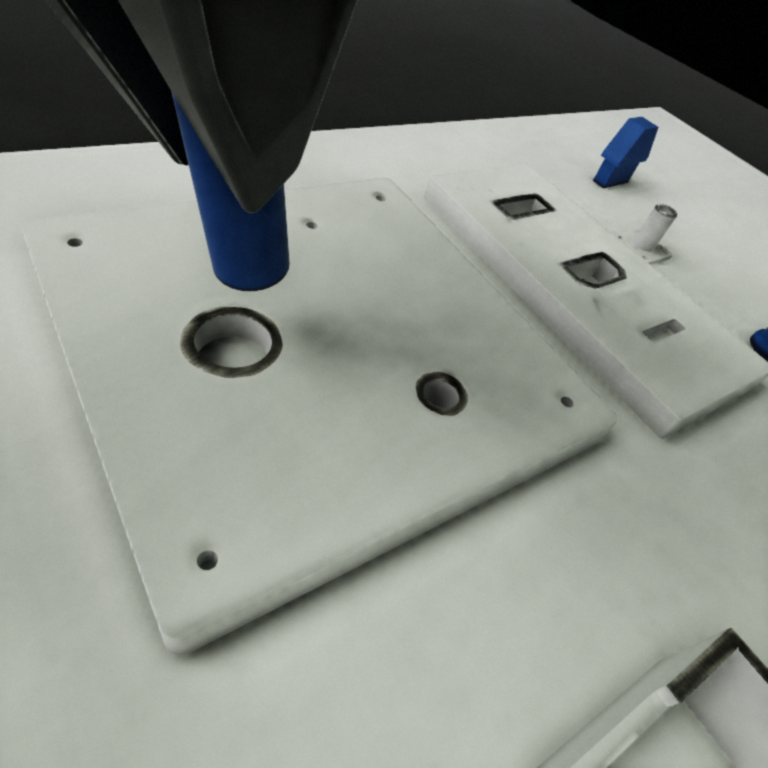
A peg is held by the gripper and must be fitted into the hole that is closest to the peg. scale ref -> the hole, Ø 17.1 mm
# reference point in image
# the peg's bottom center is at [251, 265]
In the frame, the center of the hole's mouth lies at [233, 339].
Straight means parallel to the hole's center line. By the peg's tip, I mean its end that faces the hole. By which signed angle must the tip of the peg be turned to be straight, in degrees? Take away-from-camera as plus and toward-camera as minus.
-6°
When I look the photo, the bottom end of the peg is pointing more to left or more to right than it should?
right
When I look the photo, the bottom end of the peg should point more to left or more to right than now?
left
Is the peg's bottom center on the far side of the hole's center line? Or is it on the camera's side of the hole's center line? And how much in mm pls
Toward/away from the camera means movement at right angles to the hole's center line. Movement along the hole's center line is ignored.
3 mm to the far side
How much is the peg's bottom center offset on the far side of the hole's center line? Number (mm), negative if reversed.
3
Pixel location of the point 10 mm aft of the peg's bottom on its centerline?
[246, 227]
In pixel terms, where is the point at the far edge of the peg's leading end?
[251, 238]
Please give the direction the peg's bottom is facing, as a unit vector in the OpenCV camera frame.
[-0.09, 0.55, 0.83]
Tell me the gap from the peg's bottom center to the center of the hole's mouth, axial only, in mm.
19
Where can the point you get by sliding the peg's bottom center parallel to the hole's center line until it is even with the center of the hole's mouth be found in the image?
[249, 329]
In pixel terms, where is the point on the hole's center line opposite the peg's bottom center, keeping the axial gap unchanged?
[234, 274]
